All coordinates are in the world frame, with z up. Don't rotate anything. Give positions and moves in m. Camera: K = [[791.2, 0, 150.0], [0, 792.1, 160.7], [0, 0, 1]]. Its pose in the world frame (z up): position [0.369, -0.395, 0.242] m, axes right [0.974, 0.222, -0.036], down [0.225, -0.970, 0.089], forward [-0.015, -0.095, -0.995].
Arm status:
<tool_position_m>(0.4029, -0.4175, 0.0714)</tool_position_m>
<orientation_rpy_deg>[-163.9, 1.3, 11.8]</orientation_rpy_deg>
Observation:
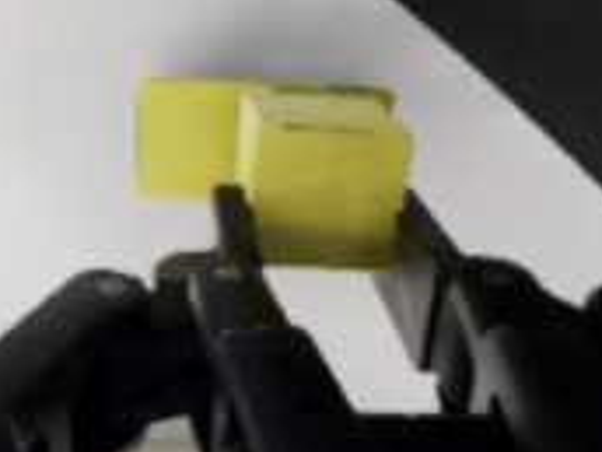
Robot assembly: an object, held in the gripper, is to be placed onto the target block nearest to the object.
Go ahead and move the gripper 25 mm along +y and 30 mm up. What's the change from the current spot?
(0.0000, 0.0250, 0.0300)

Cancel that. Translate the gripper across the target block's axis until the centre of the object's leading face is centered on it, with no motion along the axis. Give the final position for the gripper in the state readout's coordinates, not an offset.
(0.3939, -0.4168, 0.0714)
